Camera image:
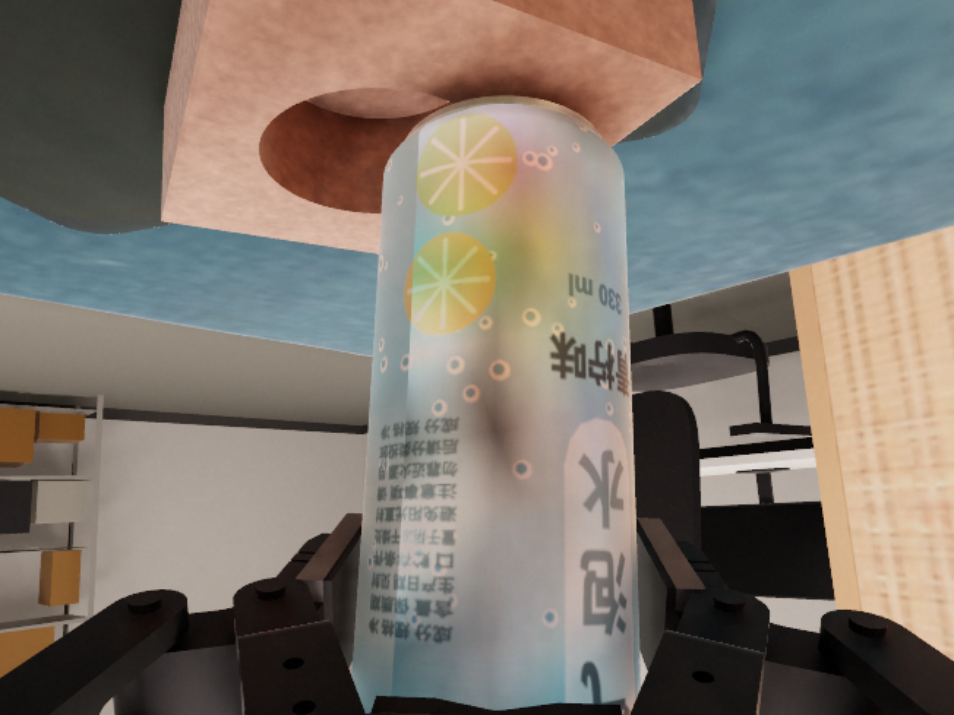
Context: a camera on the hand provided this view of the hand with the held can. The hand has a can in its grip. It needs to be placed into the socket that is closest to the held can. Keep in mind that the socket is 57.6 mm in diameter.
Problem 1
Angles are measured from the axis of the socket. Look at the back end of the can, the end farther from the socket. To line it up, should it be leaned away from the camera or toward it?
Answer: Away

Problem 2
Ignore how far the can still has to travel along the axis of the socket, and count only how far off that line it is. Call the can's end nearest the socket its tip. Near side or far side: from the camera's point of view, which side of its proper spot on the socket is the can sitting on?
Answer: Near side

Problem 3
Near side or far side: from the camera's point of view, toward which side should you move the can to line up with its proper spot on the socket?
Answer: Far side

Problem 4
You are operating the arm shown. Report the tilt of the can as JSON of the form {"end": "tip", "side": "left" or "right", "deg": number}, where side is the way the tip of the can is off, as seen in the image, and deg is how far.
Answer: {"end": "tip", "side": "right", "deg": 5}

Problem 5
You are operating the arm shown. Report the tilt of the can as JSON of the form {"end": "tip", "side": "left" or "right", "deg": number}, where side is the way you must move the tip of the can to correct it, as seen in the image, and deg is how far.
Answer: {"end": "tip", "side": "left", "deg": 5}
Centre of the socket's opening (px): [380, 161]
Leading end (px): [502, 162]
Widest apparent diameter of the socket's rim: 237 px
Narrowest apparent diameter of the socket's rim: 125 px
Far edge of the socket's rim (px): [391, 213]
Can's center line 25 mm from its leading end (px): [500, 259]
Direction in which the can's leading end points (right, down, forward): [0.03, -0.97, 0.23]
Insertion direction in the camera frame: [-0.05, -0.98, 0.17]
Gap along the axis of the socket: 4.4 mm
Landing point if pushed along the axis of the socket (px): [501, 144]
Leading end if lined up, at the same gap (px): [380, 178]
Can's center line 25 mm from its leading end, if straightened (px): [509, 262]
